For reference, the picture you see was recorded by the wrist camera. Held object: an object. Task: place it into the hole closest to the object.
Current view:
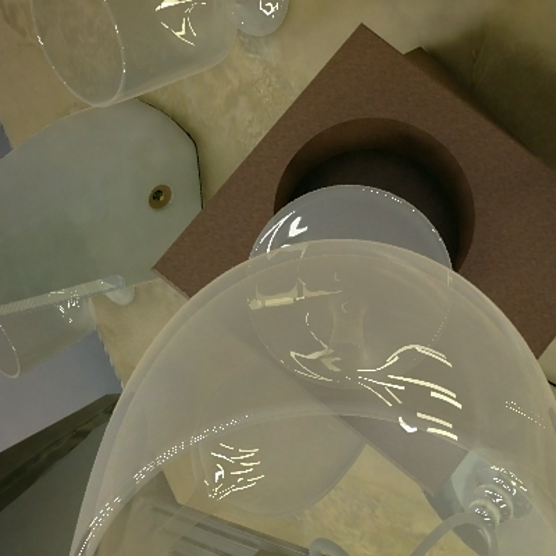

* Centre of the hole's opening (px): (374, 214)
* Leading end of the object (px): (349, 287)
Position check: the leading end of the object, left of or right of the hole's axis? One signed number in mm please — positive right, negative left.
-9
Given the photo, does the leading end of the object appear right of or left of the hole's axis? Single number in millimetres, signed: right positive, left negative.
-9
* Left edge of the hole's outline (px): (273, 213)
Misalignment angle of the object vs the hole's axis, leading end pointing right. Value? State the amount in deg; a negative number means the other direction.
+1.4
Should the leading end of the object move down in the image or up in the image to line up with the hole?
Up
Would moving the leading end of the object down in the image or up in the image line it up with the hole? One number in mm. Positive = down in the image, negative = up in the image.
-30
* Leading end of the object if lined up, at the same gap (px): (376, 204)
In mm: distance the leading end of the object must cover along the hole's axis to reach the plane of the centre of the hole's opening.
Can't tell exactly when looking along the axis: probably 0 to 25 mm. A look from the side would help.
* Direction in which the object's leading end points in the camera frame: [-0.02, -0.21, 0.98]
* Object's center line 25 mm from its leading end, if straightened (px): (351, 277)
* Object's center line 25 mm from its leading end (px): (348, 304)
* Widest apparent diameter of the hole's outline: 202 px
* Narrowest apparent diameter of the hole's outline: 196 px
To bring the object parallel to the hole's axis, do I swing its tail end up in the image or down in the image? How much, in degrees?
20.2° up
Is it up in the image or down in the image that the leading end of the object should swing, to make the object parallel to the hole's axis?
Down
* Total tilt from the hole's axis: 20.3°
